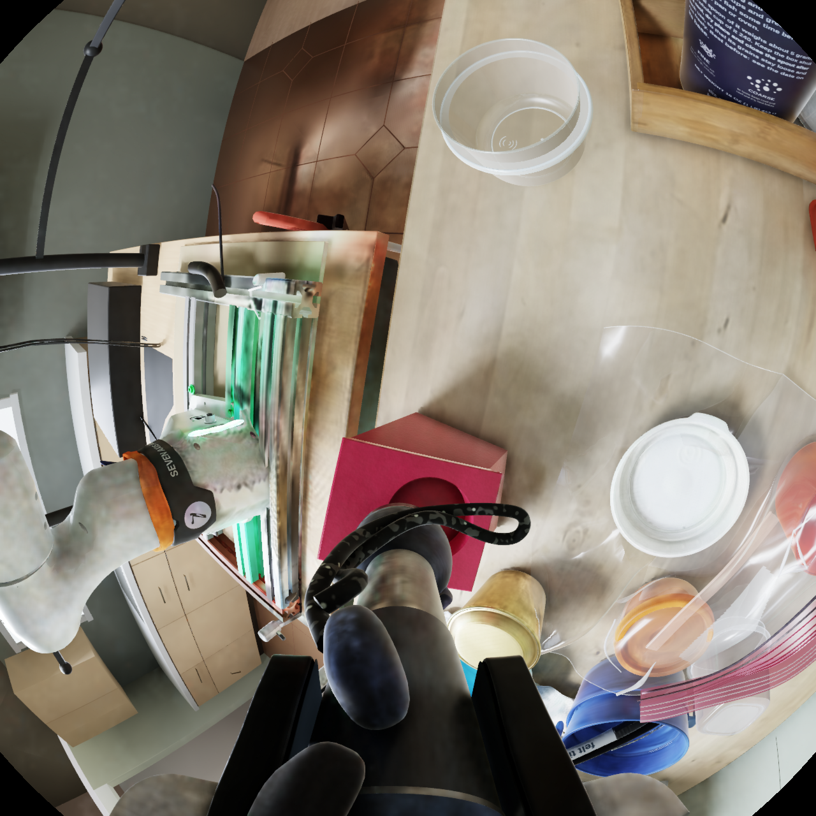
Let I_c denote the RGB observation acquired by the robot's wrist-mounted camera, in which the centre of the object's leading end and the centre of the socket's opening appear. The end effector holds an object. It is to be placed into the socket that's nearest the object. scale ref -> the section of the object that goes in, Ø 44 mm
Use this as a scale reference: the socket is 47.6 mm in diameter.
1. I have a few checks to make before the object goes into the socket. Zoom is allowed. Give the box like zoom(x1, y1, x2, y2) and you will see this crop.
zoom(240, 370, 660, 790)
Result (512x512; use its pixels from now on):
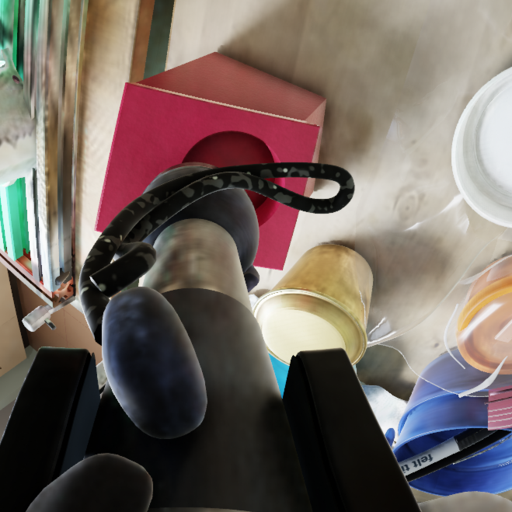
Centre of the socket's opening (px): (231, 183)
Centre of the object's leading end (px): (195, 214)
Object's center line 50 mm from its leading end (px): (195, 262)
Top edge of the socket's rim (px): (231, 130)
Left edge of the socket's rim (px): (176, 183)
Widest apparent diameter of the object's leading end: 109 px
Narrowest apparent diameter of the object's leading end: 103 px
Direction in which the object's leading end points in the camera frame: [-0.02, 0.09, 1.00]
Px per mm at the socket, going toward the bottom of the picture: 2.2
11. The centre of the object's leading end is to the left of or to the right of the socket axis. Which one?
Left
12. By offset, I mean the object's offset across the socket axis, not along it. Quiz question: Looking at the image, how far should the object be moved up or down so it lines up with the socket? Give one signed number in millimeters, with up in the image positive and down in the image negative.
+6.7 mm
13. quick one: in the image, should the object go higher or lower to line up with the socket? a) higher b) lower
a
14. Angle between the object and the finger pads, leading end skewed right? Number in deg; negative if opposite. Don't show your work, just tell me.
1
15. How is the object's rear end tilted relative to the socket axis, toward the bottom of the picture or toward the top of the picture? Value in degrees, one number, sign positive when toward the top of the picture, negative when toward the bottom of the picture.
0
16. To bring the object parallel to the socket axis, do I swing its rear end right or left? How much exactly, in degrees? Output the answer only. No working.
Left, 1°
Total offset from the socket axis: 17.1 mm
